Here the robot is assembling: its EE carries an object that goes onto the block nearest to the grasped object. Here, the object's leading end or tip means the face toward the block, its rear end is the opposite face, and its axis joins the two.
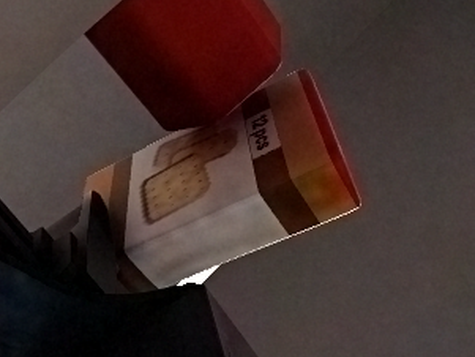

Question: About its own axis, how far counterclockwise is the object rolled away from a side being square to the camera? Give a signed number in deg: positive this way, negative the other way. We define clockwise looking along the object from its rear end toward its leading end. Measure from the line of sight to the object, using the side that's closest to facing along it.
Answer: 18
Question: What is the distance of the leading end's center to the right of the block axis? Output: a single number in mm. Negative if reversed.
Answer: -22.8
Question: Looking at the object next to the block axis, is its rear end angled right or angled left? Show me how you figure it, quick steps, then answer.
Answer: Leading end at [186, 168]
10 mm back along its center line: [204, 194]
If it were straight, that would be at [207, 192]
The difference has a component of 3.4 px left
At about 3.64 px/mm, that's 3.4 / 3.64 = 0.9 mm
Its rear end leans asin(0.9 / 10) = 5° that way, so its leading end points right
Answer: Left
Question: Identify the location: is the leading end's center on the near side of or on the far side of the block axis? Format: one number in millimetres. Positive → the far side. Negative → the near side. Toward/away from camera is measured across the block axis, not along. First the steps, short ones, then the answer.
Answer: Leading end at [186, 168], block at [223, 80]
Gap along the axis ≈ 5.2 mm
Pushed straight on, it lands at [174, 154]
Its miss has a component of 26.9 px to the near side
Scale that way ≈ 1.48 px/mm
Offset = 26.9 / 1.48 = 18.2 mm
Answer: -18.2
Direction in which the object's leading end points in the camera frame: [-0.56, -0.71, -0.42]
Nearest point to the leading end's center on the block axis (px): [233, 94]
